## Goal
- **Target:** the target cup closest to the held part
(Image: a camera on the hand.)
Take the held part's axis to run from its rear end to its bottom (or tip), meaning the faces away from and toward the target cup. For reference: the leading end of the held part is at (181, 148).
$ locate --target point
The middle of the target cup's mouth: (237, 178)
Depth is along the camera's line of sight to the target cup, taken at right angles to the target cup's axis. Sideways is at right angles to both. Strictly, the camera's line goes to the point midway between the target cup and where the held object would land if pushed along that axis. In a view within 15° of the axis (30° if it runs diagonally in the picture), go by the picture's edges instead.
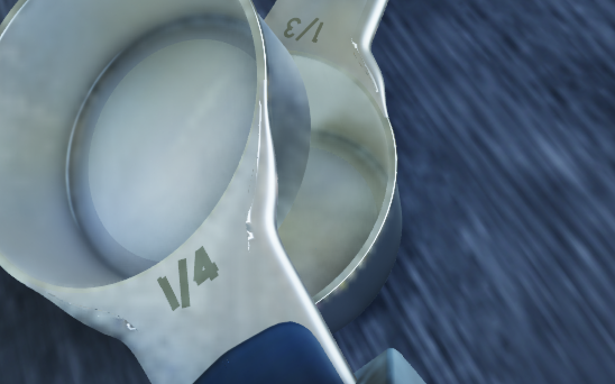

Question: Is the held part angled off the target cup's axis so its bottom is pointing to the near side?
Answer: no
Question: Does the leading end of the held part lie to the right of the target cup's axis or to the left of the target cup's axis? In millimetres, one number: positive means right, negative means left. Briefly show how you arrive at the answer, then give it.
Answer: Bottom at (181, 148), target cup at (237, 178)
Gap along the axis ≈ 15.0 mm
Pushed straight in, it lands at (213, 184)
Its miss has a component of 22.3 px left
Scale that way ≈ 4.84 px/mm
Offset = 22.3 / 4.84 = 4.6 mm
Answer: -4.6
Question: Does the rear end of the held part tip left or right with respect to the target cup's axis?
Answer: left
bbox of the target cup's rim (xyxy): [103, 53, 389, 327]
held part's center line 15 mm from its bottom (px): (133, 125)
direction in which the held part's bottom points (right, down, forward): [0.43, 0.20, 0.88]
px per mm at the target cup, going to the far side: 3.9
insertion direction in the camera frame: [0.32, 0.43, 0.84]
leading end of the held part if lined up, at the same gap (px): (208, 142)
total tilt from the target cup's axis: 15 deg
